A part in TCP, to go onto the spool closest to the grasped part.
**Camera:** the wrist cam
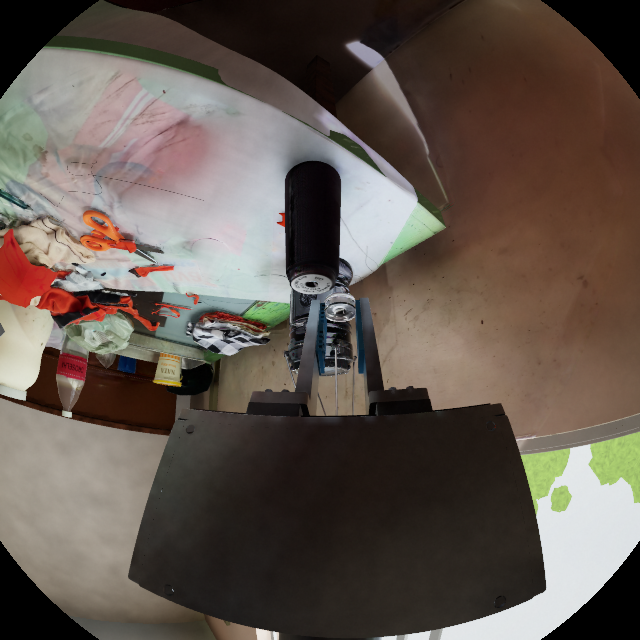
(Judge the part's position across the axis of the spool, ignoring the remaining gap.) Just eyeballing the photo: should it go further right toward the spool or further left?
It should go further left.

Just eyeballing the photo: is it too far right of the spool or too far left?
It's too far right.

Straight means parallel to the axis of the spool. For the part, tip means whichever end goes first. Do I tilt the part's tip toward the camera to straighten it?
Yes.

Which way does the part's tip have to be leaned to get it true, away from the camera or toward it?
Toward

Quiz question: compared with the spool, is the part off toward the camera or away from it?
Away from it

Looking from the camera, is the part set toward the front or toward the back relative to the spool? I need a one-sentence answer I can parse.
It is set toward the back.
